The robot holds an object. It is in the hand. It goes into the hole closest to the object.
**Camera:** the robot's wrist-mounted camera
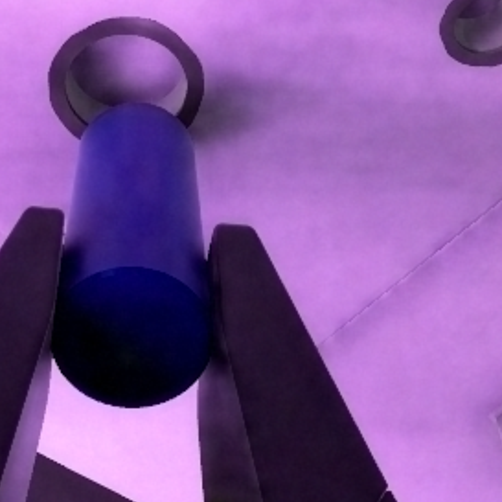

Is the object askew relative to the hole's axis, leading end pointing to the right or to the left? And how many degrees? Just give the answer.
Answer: 0°

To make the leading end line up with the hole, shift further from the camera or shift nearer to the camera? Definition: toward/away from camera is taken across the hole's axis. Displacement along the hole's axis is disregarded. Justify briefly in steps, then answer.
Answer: Leading end at [136, 156], hole at [125, 88]
Gap along the axis ≈ 7.5 mm
Pushed straight in, it lands at [137, 125]
Its miss has a component of 36.9 px further from the camera
Scale that way ≈ 5.94 px/mm
Offset = 36.9 / 5.94 = 6.2 mm
Answer: nearer

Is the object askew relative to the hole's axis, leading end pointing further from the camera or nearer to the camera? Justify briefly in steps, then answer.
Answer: Leading end at [136, 156]
30 mm back along its center line: [134, 253]
If it were straight, that would be at [132, 305]
The difference has a component of 47.2 px nearer to the camera
At about 6.51 px/mm, that's 47.2 / 6.51 = 7.3 mm
Its back end leans asin(7.3 / 30) = 14° that way, so its leading end points further from the camera
Answer: further
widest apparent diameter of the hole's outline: 122 px
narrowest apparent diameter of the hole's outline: 104 px
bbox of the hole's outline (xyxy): [64, 34, 186, 138]
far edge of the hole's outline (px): [124, 139]
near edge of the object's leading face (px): [138, 100]
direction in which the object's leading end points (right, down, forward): [0.04, -0.39, 0.92]
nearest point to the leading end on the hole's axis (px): [124, 118]
